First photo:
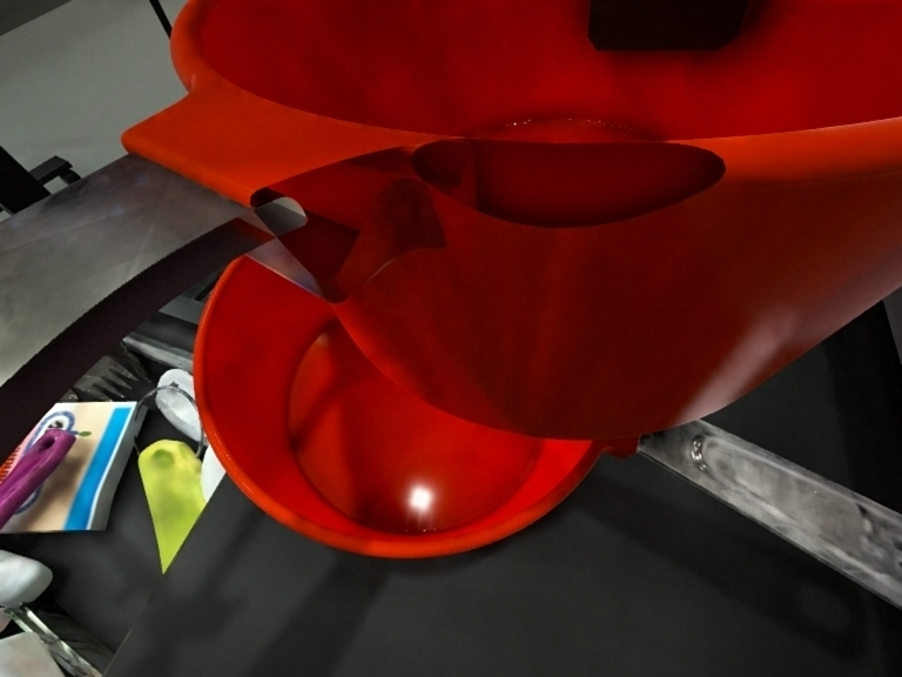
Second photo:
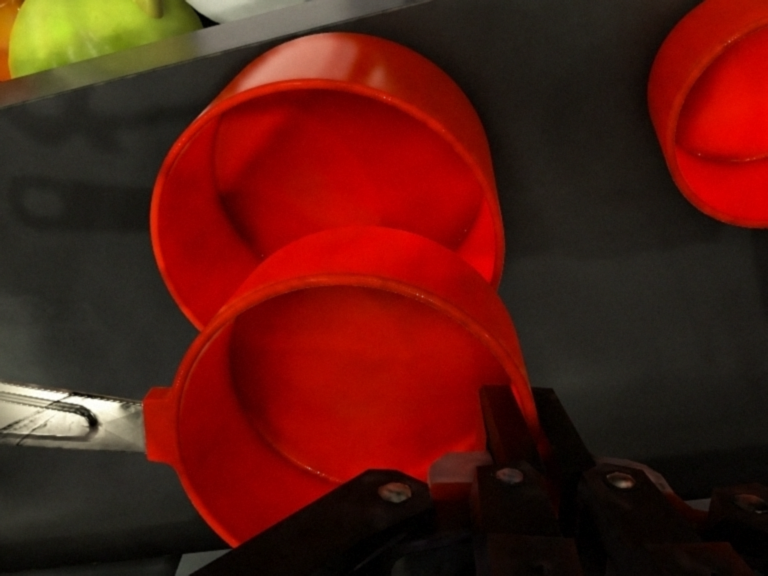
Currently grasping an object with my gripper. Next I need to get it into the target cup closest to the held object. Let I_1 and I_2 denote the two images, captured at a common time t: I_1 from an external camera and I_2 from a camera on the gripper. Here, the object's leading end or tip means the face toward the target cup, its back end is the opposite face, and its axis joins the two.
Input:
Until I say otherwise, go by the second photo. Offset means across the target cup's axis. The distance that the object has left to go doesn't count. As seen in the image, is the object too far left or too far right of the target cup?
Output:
Too far right
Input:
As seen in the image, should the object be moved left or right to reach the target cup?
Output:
Left
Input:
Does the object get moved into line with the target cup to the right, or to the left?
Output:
left
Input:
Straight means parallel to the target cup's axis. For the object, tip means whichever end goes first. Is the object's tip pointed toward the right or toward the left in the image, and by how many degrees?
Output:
Toward the right, 3°
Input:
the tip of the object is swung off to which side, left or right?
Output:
right
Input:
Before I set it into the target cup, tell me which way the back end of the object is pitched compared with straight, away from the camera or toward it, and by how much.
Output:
Toward the camera by 10°
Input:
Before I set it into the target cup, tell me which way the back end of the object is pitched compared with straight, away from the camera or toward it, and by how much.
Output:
Toward the camera by 10°
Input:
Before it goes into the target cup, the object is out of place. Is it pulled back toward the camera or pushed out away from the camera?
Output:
Pushed out
